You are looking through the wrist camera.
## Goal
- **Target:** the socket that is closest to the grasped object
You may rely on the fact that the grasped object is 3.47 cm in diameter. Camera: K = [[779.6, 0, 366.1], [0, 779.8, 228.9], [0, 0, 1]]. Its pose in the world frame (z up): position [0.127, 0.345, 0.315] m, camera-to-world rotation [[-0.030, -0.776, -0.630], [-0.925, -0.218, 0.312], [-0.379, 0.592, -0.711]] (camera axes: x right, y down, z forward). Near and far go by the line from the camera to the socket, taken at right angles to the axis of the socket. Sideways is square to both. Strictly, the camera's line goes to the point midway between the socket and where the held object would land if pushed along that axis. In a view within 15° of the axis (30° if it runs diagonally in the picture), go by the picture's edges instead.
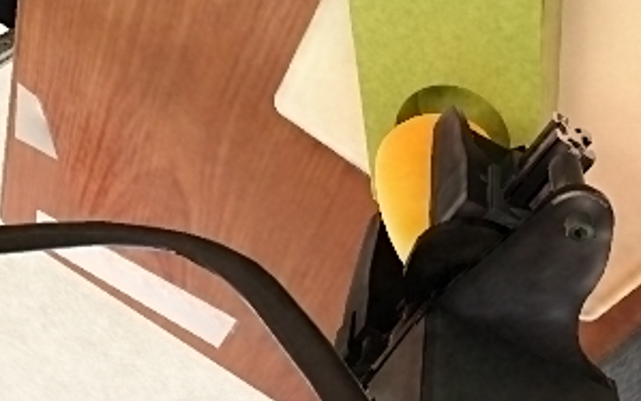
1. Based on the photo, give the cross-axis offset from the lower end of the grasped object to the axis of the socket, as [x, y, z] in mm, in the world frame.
[-0.3, 0.6, 0.0]
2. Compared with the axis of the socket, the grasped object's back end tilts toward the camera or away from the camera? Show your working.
Leading end at (437, 165)
10 mm back along its center line: (436, 186)
If it were straight, that would be at (425, 185)
The difference has a component of 3.8 px toward the camera
At about 2.84 px/mm, that's 3.8 / 2.84 = 1.3 mm
Its back end leans asin(1.3 / 10) = 7° that way, so its leading end points away from the camera
So: toward
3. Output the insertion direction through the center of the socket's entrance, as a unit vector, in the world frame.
[0.00, 0.00, -1.00]
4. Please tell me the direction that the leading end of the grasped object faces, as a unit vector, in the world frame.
[-0.01, 0.31, -0.95]
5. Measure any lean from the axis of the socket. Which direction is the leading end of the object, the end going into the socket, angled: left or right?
left
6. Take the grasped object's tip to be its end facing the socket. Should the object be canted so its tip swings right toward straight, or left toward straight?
Right
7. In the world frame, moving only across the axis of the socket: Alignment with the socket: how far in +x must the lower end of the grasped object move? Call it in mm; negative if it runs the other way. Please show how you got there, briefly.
Move right ≈ -0.4 mm, along [-0.40, -0.92, 0.00]
Move away from the camera ≈ 0.5 mm, along [-0.92, 0.40, 0.00]
x: -0.4 × -0.4 + 0.5 × -0.92 = -0.3 mm
So: -0.3
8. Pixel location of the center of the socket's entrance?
(451, 139)
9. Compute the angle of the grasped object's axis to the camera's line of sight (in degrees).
34
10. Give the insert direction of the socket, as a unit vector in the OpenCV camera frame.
[0.38, -0.59, 0.71]
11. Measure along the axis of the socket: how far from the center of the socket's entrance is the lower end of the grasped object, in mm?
15.2 mm
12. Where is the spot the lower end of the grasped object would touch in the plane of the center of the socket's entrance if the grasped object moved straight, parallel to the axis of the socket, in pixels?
(453, 138)
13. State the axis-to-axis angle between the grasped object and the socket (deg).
18
